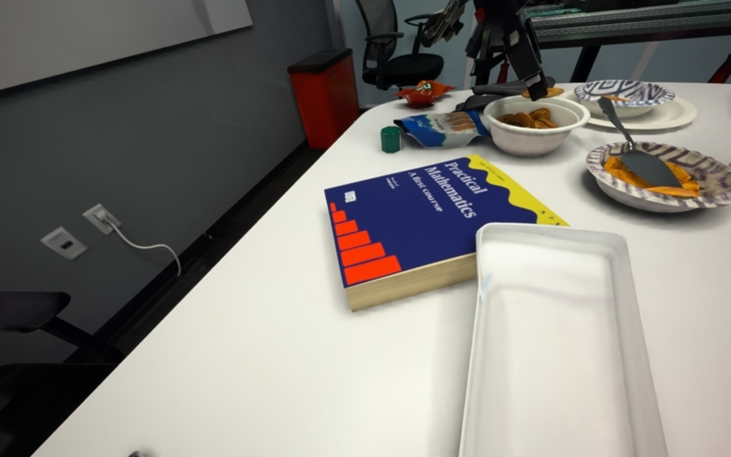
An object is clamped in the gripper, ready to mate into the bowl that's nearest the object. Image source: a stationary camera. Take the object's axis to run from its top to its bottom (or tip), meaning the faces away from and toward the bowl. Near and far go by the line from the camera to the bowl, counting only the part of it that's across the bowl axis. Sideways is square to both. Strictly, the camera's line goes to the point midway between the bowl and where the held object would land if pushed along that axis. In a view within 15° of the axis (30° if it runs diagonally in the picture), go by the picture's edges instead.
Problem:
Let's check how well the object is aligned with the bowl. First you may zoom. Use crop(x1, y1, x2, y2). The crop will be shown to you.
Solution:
crop(400, 0, 610, 210)
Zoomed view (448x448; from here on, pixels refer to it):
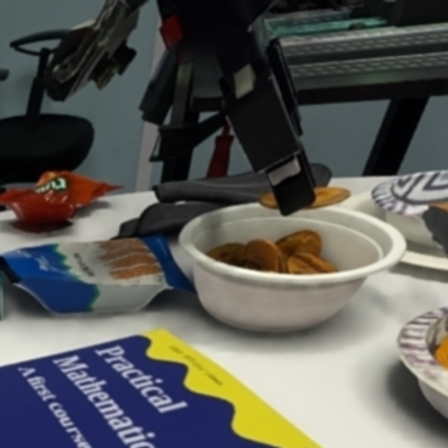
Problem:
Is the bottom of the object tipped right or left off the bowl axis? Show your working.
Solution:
Bottom at x=302, y=201
10 mm back along its center line: x=304, y=187
If it were straight, that would be at x=306, y=187
The difference has a component of 1.8 px left
At about 1.58 px/mm, that's 1.8 / 1.58 = 1.1 mm
Its top leans asin(1.1 / 10) = 6° that way, so its bottom points right
Answer: right
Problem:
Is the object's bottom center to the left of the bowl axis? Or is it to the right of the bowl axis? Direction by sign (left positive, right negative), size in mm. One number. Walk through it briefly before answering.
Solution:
Bottom at x=302, y=201, bowl at x=285, y=236
Gap along the axis ≈ 28.6 mm
Pushed straight in, it lands at x=289, y=241
Its miss has a component of 4.7 px right
Scale that way ≈ 1.45 px/mm
Offset = 4.7 / 1.45 = 3.2 mm
Answer: -3.2
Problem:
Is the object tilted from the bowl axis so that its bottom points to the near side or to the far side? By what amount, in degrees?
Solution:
6 degrees to the far side
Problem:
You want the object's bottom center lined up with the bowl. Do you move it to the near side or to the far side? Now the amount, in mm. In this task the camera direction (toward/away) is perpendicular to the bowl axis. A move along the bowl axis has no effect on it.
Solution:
Unclear from this view: probably between 5.0 mm to the far side and 15.0 mm to the far side. I'd look again from closer, or from another side.
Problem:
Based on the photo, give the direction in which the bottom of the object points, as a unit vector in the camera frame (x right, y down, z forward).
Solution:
[0.26, 0.68, 0.69]
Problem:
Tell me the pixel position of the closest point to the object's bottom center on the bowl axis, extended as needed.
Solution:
x=298, y=197
